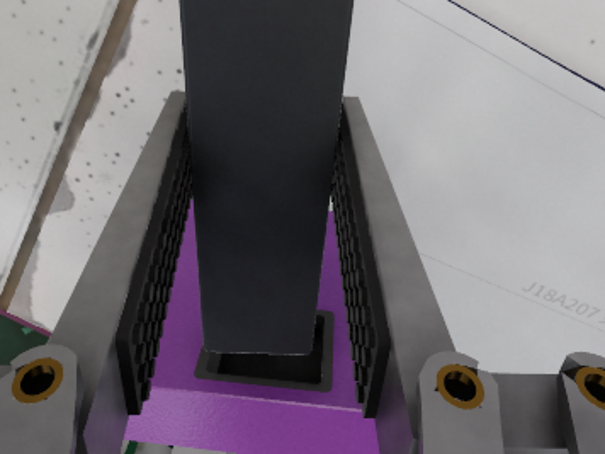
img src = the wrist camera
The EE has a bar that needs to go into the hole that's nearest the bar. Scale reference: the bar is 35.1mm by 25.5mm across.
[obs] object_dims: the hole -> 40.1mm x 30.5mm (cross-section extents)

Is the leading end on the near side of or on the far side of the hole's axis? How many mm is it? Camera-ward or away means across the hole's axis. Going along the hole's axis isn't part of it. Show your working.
Leading end at [259, 319], hole at [268, 342]
Gap along the axis ≈ 18.2 mm
Pushed straight in, it lands at [259, 358]
Its miss has a component of 16.1 px to the near side
Scale that way ≈ 2.3 px/mm
Offset = 16.1 / 2.3 = 7.0 mm
=> Near side, 7.0 mm

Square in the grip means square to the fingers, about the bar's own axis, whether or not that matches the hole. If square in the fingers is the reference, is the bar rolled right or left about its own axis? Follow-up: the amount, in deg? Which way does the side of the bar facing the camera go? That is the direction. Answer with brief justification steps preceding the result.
Across its leading end, its midline runs from [208, 317] to [310, 321]
Square in the fingers, that would run from [207, 318] to [310, 320]
So it's rolled about 1° left
=> Left, 1°

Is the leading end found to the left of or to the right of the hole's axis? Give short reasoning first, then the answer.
Leading end at [259, 319], hole at [268, 342]
Gap along the axis ≈ 18.2 mm
Pushed straight in, it lands at [259, 358]
Its miss has a component of 9.2 px left
Scale that way ≈ 2.78 px/mm
Offset = 9.2 / 2.78 = 3.3 mm
=> Left

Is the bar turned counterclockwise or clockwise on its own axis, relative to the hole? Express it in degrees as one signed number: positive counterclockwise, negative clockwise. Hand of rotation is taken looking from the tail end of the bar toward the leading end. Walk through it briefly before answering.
Across its leading end, its midline runs from [208, 317] to [310, 321]
Matched to the hole, that would run from [208, 313] to [310, 325]
So it's rolled about 6° counterclockwise
=> 6

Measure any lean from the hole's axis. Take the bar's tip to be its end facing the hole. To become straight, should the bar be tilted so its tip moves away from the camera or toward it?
It should be tilted so its tip moves toward the camera.

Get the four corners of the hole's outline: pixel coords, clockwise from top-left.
[223, 306], [324, 315], [321, 384], [204, 372]

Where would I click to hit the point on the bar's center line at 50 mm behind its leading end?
[262, 215]

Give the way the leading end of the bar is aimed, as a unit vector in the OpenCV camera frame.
[-0.04, 0.84, 0.55]

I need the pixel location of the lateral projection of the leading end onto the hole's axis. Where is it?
[268, 304]

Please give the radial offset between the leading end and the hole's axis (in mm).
7.8 mm
